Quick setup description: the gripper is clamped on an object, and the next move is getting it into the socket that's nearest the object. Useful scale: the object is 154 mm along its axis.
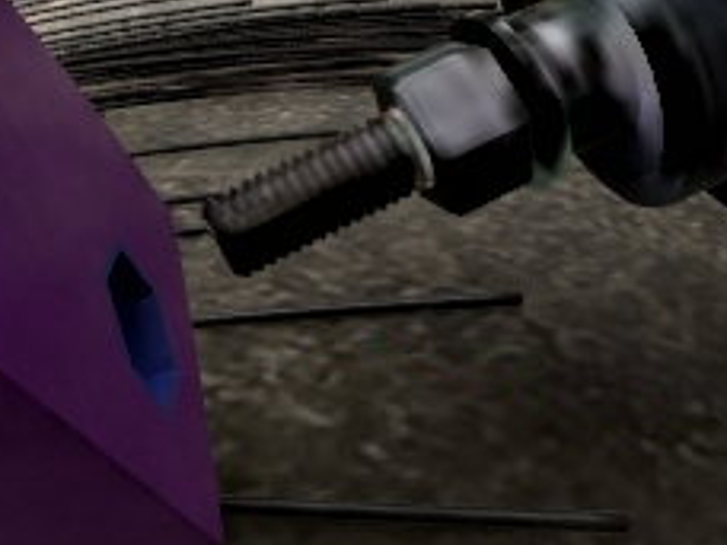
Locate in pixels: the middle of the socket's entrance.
(144, 327)

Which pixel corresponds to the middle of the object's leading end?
(217, 243)

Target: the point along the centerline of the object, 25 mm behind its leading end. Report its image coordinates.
(467, 119)

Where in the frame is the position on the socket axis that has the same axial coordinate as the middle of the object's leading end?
(240, 296)

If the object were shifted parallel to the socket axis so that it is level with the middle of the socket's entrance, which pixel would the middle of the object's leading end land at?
(120, 277)

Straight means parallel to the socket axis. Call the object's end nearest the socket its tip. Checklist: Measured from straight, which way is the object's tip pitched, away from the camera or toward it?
The tip is pitched 13° toward the camera.

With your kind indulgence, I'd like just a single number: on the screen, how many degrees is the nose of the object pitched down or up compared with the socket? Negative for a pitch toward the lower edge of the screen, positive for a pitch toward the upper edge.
-9°

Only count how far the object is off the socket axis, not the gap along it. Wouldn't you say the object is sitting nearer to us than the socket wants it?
Yes

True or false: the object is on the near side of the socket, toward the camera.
True

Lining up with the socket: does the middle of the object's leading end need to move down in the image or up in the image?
Down

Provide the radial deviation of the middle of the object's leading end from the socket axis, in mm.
5.2
